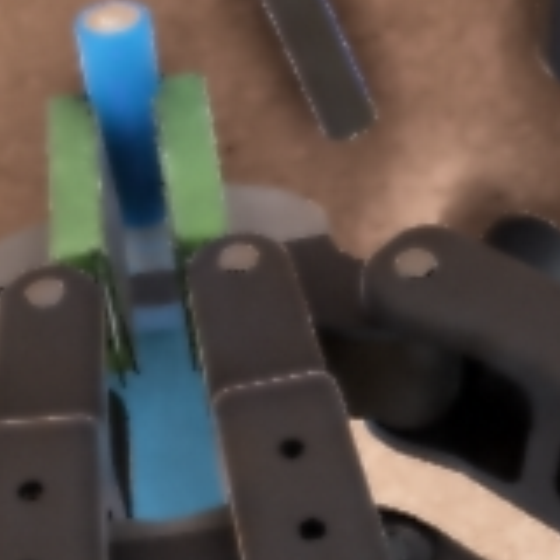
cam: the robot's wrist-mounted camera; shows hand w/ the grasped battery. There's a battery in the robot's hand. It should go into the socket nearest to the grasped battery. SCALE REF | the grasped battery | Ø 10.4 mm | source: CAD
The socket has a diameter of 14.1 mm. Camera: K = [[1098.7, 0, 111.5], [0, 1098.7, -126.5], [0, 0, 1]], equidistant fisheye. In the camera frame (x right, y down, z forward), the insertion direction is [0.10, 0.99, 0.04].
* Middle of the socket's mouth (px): (155, 287)
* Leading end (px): (149, 248)
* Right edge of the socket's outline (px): (200, 282)
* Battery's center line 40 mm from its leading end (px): (115, 37)
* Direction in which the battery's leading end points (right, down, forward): [0.14, 0.91, 0.39]
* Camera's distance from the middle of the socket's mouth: 17.7 cm
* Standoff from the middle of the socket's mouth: 6 mm
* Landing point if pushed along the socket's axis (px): (152, 282)
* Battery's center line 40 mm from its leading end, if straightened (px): (123, 2)
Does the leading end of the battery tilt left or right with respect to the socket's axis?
Right
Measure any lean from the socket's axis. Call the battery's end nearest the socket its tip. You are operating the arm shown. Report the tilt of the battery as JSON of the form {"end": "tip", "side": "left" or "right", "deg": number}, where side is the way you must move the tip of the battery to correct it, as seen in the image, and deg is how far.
{"end": "tip", "side": "left", "deg": 2}
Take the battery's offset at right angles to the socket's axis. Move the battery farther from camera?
No
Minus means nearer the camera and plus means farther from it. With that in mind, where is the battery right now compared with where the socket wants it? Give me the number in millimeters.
+2 mm
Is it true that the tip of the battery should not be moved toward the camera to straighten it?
No
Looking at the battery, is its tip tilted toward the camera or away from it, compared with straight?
away
